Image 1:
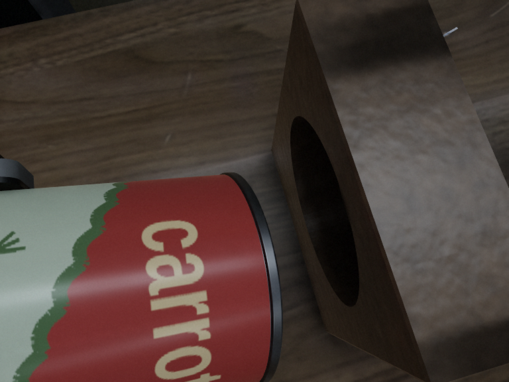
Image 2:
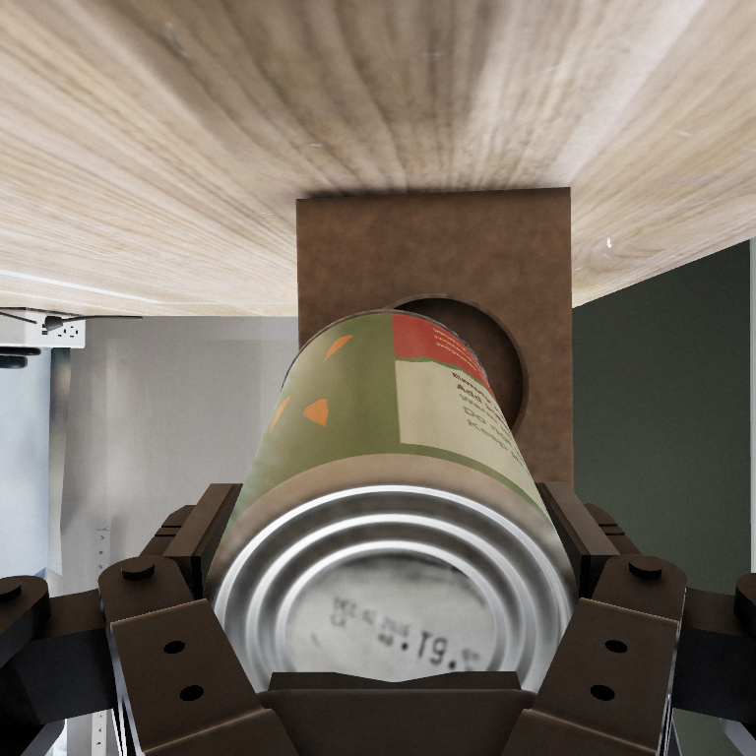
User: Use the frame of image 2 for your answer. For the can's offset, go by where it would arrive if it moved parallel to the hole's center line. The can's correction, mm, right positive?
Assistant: 13.9 mm

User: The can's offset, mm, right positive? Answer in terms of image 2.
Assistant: -13.9 mm

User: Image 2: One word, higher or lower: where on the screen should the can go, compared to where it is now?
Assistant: higher

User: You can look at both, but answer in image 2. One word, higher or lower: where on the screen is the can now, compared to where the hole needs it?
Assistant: lower

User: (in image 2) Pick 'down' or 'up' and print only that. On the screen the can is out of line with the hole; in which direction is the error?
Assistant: down

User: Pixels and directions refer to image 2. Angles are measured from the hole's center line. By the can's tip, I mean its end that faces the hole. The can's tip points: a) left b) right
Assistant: a

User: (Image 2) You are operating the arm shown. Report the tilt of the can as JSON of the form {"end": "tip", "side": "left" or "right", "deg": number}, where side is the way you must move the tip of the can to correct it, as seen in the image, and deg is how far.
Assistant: {"end": "tip", "side": "right", "deg": 6}

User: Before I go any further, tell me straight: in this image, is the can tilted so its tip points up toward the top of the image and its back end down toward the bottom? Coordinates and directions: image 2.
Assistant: Yes
